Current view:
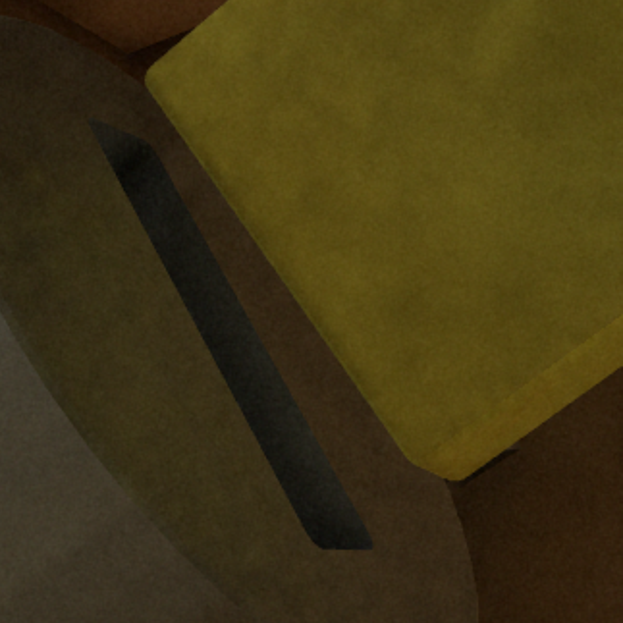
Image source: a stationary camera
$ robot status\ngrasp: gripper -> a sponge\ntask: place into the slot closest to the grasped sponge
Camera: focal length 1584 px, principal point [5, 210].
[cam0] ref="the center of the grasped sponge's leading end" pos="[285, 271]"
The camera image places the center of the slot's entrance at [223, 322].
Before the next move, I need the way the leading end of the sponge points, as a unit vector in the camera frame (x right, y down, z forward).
[-0.74, 0.63, 0.25]
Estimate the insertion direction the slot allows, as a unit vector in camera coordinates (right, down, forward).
[-0.70, 0.59, 0.40]
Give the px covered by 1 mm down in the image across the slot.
7.2
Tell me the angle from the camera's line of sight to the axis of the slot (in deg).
70
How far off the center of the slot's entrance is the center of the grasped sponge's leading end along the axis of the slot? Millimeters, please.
11.5 mm
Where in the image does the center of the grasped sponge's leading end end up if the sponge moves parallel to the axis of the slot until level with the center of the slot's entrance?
[222, 318]
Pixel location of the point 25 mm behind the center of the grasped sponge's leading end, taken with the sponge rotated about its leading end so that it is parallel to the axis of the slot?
[431, 162]
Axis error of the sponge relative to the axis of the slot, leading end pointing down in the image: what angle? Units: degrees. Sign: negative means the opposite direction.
1
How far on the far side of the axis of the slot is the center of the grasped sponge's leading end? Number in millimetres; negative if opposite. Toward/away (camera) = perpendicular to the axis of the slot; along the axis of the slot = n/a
0.7
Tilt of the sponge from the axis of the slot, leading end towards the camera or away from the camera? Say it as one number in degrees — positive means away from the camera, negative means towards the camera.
-9
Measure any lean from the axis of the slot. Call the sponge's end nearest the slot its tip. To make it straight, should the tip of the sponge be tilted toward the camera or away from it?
The tip should be tilted 9° away from the camera.
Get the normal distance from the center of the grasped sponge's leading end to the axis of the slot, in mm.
0.9
